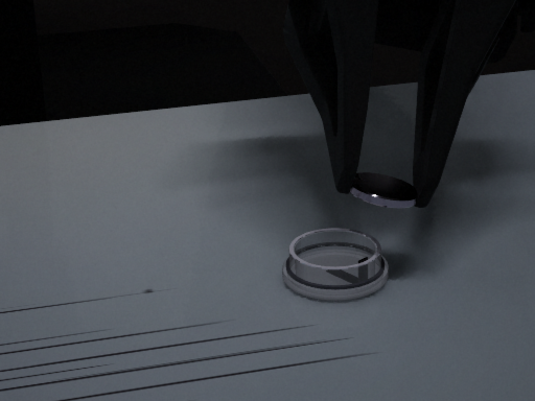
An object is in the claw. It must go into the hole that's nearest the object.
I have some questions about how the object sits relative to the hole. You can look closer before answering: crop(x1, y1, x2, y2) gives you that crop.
crop(260, 40, 510, 290)
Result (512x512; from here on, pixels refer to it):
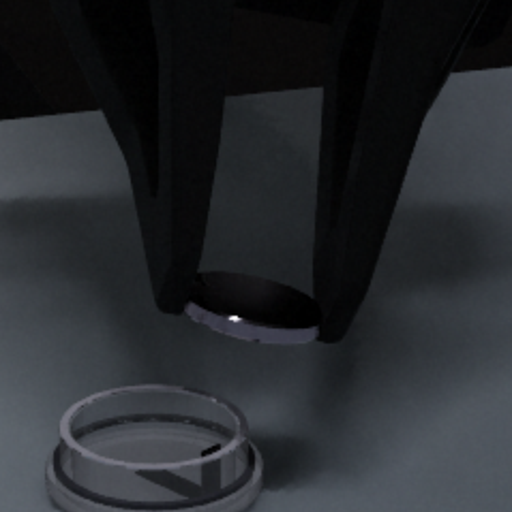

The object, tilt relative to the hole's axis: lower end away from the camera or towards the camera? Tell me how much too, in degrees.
4.4° towards

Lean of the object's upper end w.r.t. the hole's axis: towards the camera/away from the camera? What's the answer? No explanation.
Away

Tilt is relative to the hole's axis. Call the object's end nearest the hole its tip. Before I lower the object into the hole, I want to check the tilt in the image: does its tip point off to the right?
No

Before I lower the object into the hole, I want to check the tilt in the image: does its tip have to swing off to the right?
Yes

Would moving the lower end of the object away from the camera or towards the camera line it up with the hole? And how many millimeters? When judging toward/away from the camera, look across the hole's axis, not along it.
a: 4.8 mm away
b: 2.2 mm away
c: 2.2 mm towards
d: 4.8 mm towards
d

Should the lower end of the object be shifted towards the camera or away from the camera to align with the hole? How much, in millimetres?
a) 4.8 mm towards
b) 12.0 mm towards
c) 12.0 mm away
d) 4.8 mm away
a

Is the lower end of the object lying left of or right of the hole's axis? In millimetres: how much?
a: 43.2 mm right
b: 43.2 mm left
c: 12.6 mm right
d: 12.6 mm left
c
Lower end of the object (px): [247, 319]
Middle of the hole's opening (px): [153, 425]
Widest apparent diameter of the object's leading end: 148 px
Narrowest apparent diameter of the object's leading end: 47 px
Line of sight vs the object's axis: 71.3°
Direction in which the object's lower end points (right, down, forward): [-0.18, 0.92, 0.34]
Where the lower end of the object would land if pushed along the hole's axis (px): [246, 410]
